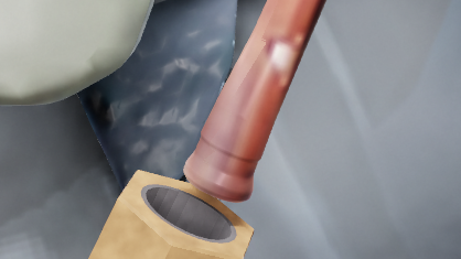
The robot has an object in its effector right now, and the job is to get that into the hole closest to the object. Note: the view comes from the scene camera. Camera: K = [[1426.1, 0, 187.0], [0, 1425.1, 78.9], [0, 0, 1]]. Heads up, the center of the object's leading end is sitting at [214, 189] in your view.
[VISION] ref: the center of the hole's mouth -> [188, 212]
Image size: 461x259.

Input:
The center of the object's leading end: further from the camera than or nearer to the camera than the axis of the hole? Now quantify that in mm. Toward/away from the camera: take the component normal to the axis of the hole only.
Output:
further, 4.4 mm
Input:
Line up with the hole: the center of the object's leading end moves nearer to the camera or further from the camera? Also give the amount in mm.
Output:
nearer, 4.4 mm
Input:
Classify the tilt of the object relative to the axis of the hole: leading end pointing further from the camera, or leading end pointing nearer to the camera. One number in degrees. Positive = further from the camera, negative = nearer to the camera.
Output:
0
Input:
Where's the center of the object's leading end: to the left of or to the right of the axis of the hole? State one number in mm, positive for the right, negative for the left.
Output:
1.9
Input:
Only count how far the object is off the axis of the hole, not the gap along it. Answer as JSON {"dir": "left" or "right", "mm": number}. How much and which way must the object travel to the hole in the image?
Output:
{"dir": "left", "mm": 1.9}
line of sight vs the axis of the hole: 66°
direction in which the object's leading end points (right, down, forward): [-0.35, 0.88, 0.32]
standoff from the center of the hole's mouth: 3.6 mm
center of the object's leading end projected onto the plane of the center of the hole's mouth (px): [204, 208]
